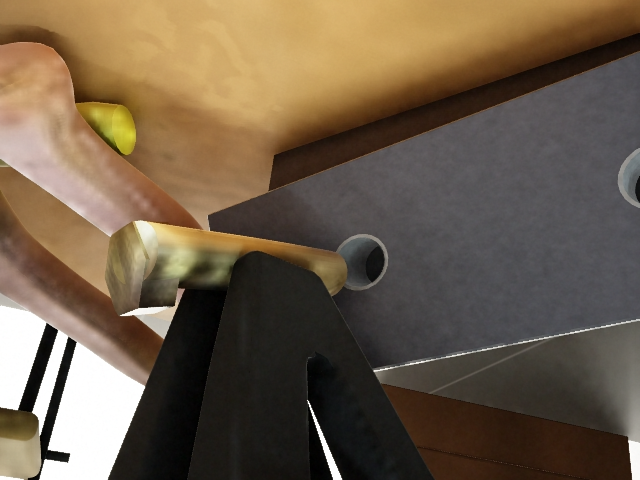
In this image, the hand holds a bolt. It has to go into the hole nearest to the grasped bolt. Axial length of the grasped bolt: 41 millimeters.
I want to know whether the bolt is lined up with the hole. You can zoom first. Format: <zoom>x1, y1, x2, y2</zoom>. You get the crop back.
<zoom>150, 150, 430, 430</zoom>
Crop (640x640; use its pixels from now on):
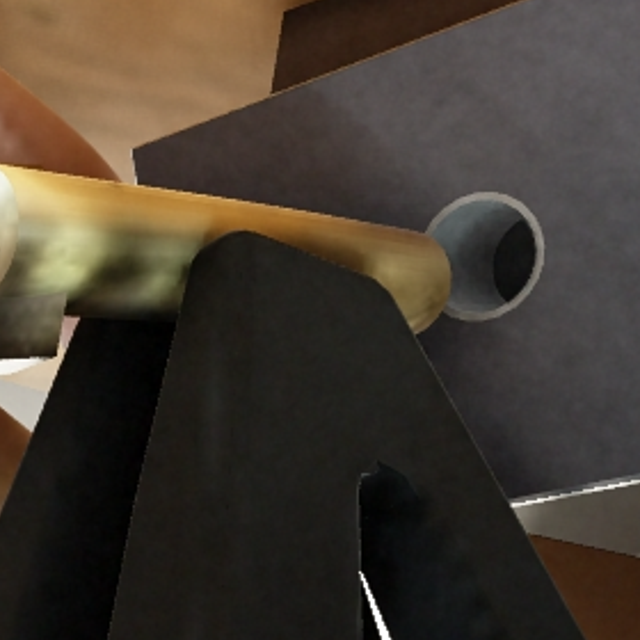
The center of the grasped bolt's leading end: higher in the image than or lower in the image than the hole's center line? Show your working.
Leading end at (411, 285), hole at (479, 256)
Gap along the axis ≈ 9.2 mm
Pushed straight in, it lands at (474, 289)
Its miss has a component of 33.4 px down in the image
Scale that way ≈ 13.01 px/mm
Offset = 33.4 / 13.01 = 2.6 mm
Answer: lower
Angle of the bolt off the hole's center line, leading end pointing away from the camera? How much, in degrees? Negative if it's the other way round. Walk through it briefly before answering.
Leading end at (411, 285)
30 mm back along its center line: (100, 251)
If it were straight, that would be at (129, 266)
The difference has a component of 30.5 px away from the camera
At about 13.13 px/mm, that's 30.5 / 13.13 = 2.3 mm
Its rear end leans asin(2.3 / 30) = 4° that way, so its leading end points towards the camera
Answer: -4
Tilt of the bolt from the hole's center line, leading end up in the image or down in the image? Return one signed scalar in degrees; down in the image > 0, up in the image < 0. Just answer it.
1
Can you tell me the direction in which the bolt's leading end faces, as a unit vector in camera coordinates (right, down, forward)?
[0.60, 0.10, 0.79]
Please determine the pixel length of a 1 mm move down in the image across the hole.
13.0
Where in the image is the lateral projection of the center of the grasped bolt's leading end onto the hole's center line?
(416, 249)
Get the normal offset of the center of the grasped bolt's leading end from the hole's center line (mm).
2.6 mm
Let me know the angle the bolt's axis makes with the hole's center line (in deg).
5°
